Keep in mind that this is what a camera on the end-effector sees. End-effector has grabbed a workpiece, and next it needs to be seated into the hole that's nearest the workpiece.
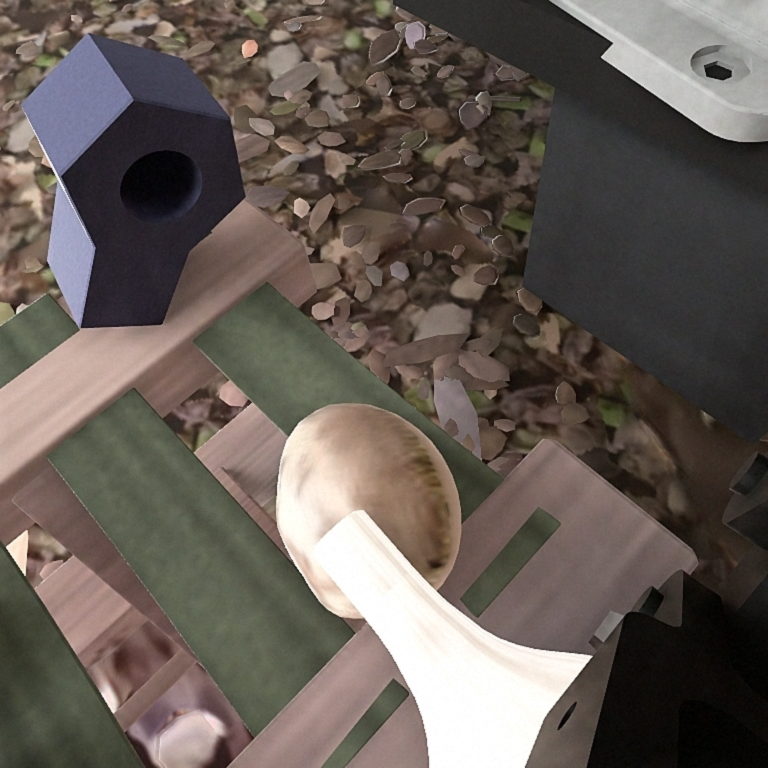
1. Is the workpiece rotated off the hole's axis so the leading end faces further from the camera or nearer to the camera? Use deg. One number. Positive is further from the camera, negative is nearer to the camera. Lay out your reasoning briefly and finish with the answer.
If it were straight, the workpiece would be seen about 72° from end-on
It's seen about 83° from end-on
Its tail end leans 83 - 72 = 11° further from the camera, so its leading end points nearer to the camera
Answer: -11
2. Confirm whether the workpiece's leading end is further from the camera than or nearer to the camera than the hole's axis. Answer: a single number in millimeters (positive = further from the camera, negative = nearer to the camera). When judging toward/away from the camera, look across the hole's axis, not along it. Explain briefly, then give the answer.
Leading end at [335, 529], hole at [162, 188]
Gap along the axis ≈ 90.7 mm
Pushed straight in, it lands at [142, 211]
Its miss has a component of 10.7 px further from the camera
Scale that way ≈ 3.63 px/mm
Offset = 10.7 / 3.63 = 2.9 mm
Answer: 2.9
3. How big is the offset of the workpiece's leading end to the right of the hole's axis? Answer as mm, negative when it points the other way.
-6.9
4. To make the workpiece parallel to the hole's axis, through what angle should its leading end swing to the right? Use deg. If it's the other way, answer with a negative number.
9
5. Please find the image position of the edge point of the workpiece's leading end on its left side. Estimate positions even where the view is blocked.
[310, 552]
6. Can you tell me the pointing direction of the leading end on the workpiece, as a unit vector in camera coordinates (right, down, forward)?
[-0.67, -0.70, 0.24]
